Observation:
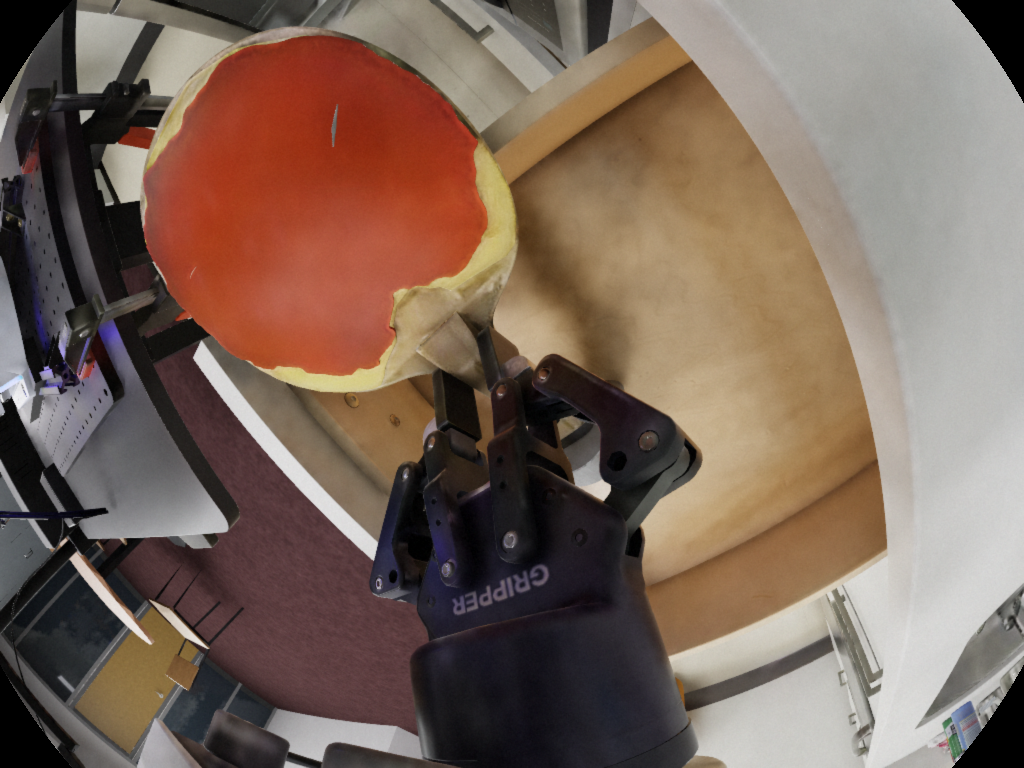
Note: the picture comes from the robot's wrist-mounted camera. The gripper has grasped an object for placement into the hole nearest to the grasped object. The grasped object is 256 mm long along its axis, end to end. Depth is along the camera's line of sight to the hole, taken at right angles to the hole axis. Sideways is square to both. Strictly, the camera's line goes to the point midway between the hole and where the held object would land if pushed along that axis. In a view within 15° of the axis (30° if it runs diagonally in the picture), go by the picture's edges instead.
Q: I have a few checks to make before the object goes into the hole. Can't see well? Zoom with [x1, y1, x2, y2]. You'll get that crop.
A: [400, 280, 660, 540]
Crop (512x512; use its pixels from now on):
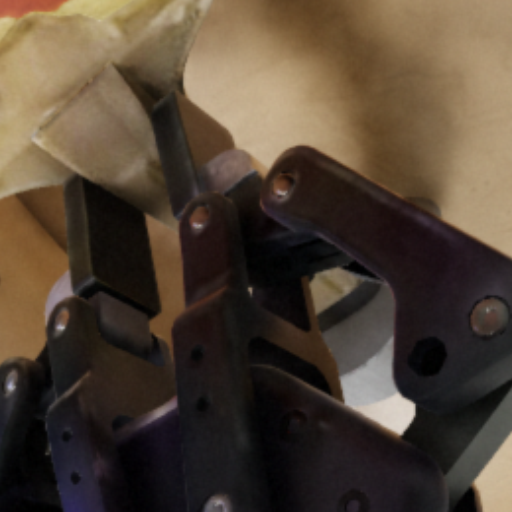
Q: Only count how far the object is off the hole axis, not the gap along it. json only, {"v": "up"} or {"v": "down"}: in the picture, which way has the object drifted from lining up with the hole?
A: {"v": "up"}
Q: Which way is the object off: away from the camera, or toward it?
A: away
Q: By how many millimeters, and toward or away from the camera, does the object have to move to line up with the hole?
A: 1.5 mm toward the camera.
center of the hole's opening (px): (328, 284)
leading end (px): (326, 275)
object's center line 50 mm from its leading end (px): (220, 195)
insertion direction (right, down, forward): [0.65, 0.46, 0.60]
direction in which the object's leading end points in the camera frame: [0.65, 0.48, 0.60]
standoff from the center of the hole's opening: 1.7 mm
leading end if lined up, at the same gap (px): (325, 282)
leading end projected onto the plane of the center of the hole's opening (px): (329, 277)
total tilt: 1°
